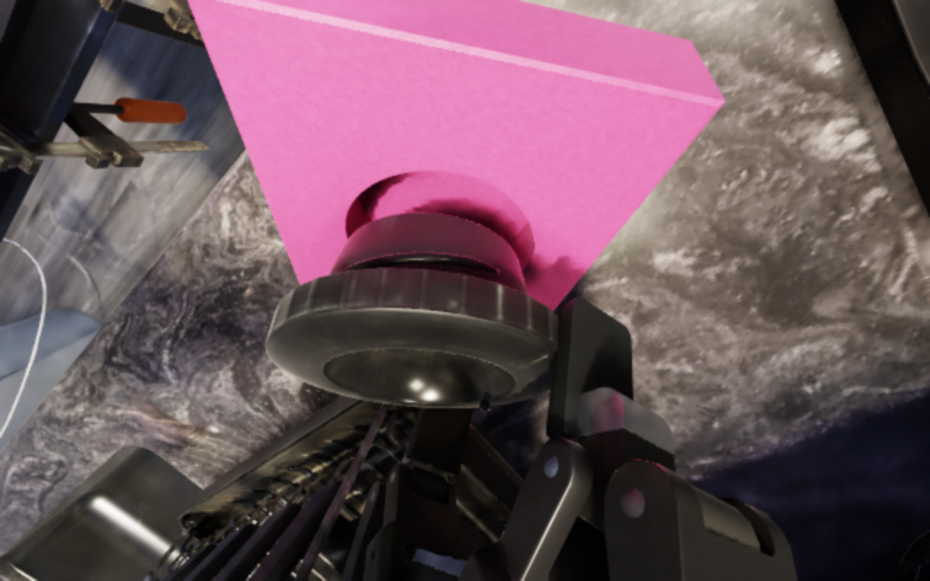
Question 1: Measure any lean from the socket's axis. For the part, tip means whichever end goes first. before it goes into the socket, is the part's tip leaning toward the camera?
yes

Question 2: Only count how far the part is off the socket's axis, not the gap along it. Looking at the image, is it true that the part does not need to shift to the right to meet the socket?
No

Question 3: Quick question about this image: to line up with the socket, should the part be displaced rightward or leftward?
It should be displaced rightward.

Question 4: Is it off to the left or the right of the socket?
left

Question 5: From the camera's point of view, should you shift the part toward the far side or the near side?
The far side
